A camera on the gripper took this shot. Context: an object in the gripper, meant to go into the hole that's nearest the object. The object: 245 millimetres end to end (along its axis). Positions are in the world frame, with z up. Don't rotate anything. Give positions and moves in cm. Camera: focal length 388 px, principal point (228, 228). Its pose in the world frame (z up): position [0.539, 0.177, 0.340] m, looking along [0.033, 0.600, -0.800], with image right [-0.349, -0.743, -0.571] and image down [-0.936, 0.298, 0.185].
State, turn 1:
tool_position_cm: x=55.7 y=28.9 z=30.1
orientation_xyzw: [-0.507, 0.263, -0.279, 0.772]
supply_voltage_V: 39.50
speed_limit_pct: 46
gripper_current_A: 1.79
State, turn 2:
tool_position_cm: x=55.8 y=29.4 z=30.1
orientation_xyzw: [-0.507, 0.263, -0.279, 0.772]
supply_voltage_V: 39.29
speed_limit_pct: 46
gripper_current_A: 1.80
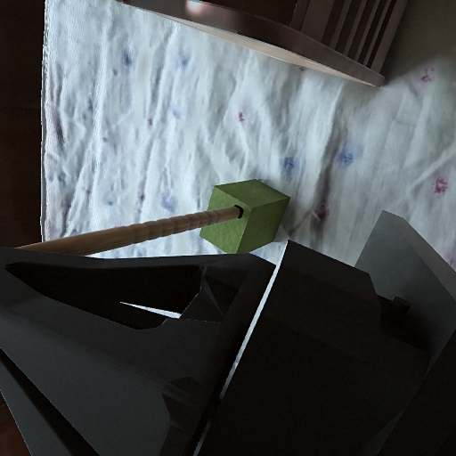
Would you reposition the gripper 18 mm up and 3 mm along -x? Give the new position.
x=55.5 y=29.4 z=31.9

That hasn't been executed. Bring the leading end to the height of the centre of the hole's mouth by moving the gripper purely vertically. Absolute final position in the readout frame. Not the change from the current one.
x=55.8 y=29.4 z=29.8

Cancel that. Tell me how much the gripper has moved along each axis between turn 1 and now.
x=0.1 y=0.5 z=0.0
